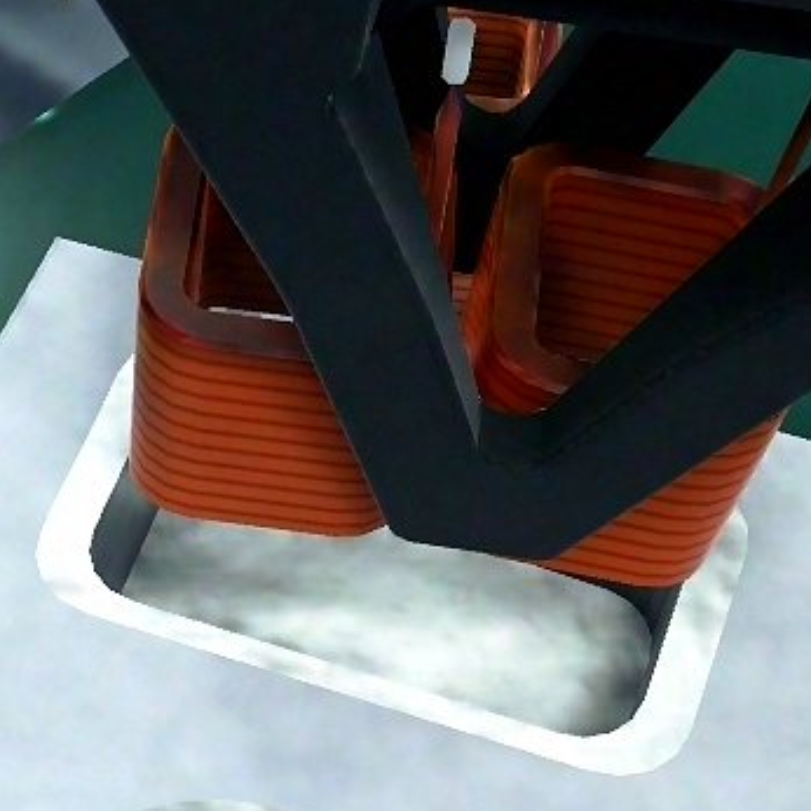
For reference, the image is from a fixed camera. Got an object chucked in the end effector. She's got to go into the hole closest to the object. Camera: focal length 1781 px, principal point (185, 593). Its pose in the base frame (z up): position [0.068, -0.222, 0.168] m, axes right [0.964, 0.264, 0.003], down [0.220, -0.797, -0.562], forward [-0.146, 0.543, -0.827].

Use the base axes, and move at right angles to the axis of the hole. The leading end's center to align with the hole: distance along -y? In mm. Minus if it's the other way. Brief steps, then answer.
Move right ≈ -1.3 mm, along [1.00, 0.06, 0.00]
Move farther from the camera ≈ -3.9 mm, along [-0.06, 1.00, 0.00]
y: -1.3 × 0.06 + -3.9 × 1.0 = -4.0 mm
=> 4.0
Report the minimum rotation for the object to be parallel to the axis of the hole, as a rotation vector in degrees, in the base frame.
[2, -4, 0]
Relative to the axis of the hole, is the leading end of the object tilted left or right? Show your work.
Leading end at (426, 426)
30 mm back along its center line: (495, 177)
If it were straight, that would be at (470, 181)
The difference has a component of 24.4 px right
At about 12.81 px/mm, that's 24.4 / 12.81 = 1.9 mm
Its rear end leans asin(1.9 / 30) = 4° that way, so its leading end points left
=> left
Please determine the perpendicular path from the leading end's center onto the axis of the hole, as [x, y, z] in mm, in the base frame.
[-1.1, -4.0, 0.0]
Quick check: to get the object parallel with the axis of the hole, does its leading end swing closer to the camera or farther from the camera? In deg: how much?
2° farther
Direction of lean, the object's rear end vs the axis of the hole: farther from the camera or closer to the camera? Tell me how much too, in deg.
2° farther
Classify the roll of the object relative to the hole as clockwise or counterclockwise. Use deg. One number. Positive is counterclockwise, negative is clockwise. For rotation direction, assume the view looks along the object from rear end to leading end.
13
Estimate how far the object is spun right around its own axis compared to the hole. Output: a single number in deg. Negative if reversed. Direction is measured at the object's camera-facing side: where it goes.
13
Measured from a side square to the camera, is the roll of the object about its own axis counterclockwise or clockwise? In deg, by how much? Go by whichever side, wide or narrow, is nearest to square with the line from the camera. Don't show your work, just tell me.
8° counterclockwise
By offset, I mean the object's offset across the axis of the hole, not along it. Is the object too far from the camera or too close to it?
Too far from the camera, by 3.9 mm.
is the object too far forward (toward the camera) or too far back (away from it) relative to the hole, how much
too far back, 3.9 mm
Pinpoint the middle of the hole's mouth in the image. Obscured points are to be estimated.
(393, 535)
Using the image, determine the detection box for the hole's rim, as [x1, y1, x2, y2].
[65, 344, 706, 758]
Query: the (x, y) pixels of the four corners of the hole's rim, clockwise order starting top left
(182, 344), (706, 490), (638, 758), (65, 580)
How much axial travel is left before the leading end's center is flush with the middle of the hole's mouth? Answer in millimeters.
12.2 mm
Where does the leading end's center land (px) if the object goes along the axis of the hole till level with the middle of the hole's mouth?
(412, 505)
